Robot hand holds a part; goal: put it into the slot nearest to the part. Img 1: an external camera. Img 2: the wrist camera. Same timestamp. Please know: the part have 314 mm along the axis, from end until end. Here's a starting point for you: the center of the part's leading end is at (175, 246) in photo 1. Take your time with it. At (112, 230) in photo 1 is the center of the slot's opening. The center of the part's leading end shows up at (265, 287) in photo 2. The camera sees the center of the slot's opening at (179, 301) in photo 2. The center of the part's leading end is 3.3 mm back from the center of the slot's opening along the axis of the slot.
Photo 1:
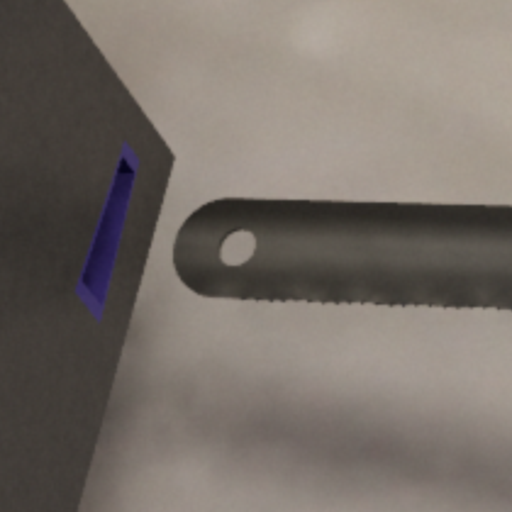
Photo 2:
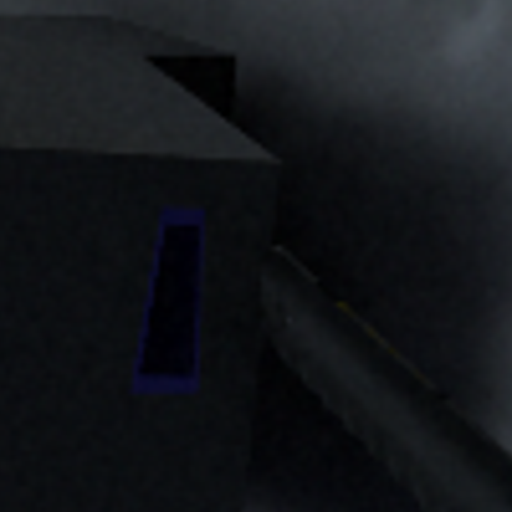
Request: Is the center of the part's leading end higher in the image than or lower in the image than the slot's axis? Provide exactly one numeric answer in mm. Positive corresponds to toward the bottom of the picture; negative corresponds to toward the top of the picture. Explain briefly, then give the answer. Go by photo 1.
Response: Leading end at (175, 246), slot at (112, 230)
Gap along the axis ≈ 3.3 mm
Pushed straight in, it lands at (144, 245)
Its miss has a component of 13.7 px toward the bottom of the picture
Scale that way ≈ 10.29 px/mm
Offset = 13.7 / 10.29 = 1.3 mm
So: 1.3
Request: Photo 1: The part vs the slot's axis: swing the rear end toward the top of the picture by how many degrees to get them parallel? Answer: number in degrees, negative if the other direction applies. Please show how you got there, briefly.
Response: Leading end at (175, 246)
20 mm back along its center line: (362, 252)
If it were straight, that would be at (363, 250)
The difference has a component of 1.7 px toward the bottom of the picture
At about 10.43 px/mm, that's 1.7 / 10.43 = 0.2 mm
Its rear end leans asin(0.2 / 20) = 1° that way, so its leading end points toward the top of the picture
So: 1
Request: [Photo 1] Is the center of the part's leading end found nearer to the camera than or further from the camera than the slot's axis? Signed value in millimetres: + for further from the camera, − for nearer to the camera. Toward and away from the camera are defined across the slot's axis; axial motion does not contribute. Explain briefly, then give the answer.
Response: Photo 1: leading end at (175, 246), slot at (112, 230)
Photo 2: leading end at (265, 287), slot at (179, 301)
Let g be the gap along the axis, d the offset away from photo 1's camera, and s the offset downward in photo 1
s ≈ 1.3 mm
In photo 1 it looks 6.2 mm out along the axis: 0.89 g + 0.45 d = 6.2
In photo 2 it looks 6.5 mm across the axis (right is positive): 0.96 d - 0.28 s = 6.5
Solving: g = 3.4 mm, d = 7.2 mm
So: 7.2
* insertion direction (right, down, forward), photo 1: [-0.92, -0.02, 0.39]
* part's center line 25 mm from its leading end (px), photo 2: (345, 365)
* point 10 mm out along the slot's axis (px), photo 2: (206, 330)
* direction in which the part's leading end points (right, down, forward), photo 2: [-0.46, -0.25, 0.85]
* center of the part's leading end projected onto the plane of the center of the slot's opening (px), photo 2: (255, 278)
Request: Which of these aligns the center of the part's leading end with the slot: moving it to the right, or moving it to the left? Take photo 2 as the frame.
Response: left
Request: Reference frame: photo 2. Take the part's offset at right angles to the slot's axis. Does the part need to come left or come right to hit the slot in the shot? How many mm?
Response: Left, 7.2 mm
